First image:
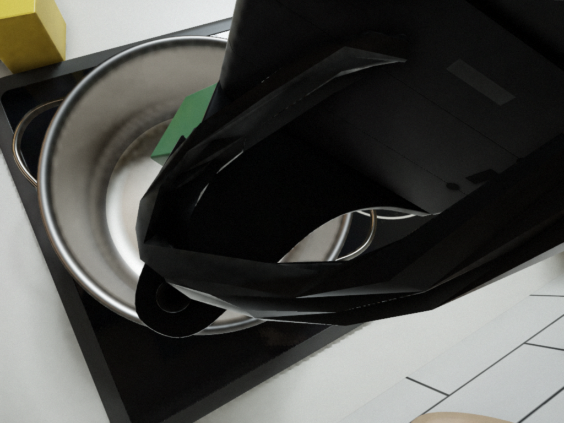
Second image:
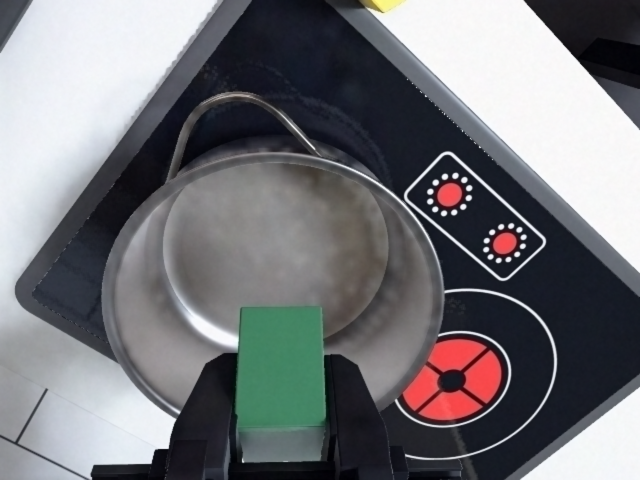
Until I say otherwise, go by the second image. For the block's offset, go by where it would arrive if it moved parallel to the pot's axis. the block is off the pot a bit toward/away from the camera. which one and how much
toward, 1 mm

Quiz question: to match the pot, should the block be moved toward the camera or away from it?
Away from it

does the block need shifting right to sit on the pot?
no

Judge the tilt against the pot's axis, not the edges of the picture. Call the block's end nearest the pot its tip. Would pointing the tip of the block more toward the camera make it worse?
Yes
